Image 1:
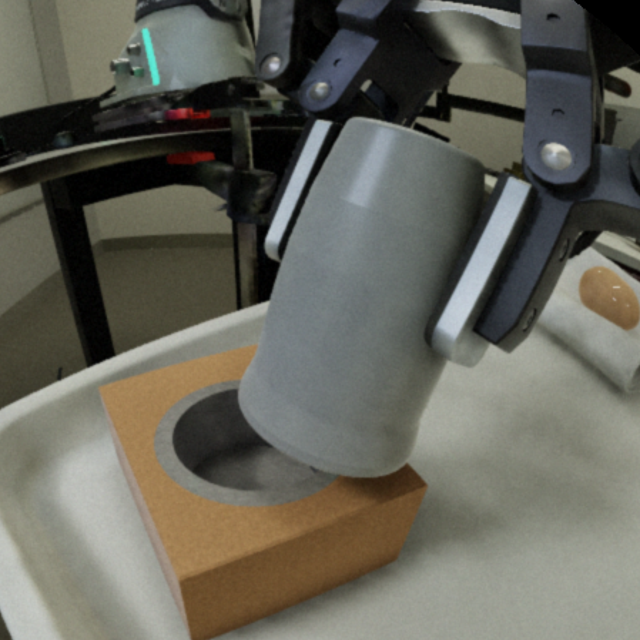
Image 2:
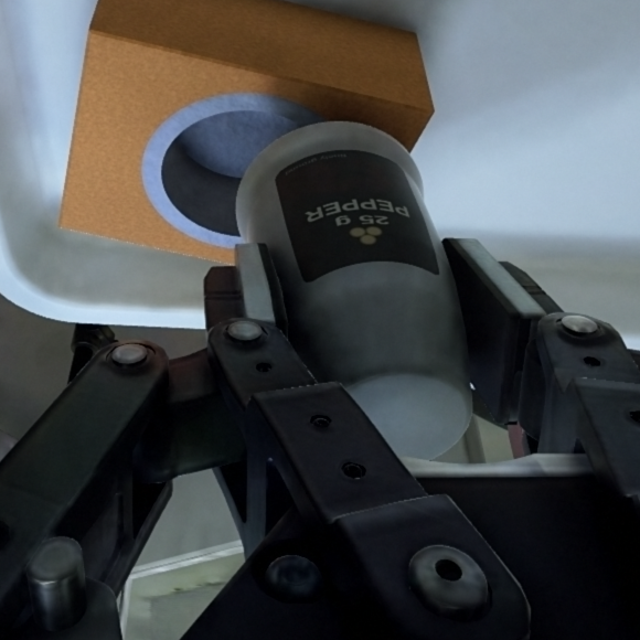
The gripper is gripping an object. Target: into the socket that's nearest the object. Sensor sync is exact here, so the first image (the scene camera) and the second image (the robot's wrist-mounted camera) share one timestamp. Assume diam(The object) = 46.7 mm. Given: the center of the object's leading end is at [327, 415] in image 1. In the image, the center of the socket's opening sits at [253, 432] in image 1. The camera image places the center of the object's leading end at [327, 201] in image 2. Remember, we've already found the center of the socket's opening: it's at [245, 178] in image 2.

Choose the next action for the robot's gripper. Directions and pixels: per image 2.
Swing the object's rear end 6.5 degrees to the left and 10.1 degrees away from the viewer, pivoting on its leading end. Shift the object 21.2 mm to the left and 5.9 mm away from the viewer. Then push it straight in.
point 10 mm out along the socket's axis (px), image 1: [253, 404]
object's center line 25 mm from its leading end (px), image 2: [345, 263]
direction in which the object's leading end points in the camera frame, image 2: [0.00, -0.55, 0.84]
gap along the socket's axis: 15.1 mm
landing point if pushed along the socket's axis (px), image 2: [324, 161]
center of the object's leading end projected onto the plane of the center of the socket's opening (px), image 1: [321, 458]

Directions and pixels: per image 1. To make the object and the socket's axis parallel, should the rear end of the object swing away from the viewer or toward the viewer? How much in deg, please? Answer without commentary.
toward, 3.5 degrees

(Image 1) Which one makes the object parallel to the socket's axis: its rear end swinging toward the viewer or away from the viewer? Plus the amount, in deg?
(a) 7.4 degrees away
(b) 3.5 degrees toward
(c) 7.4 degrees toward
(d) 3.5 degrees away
b
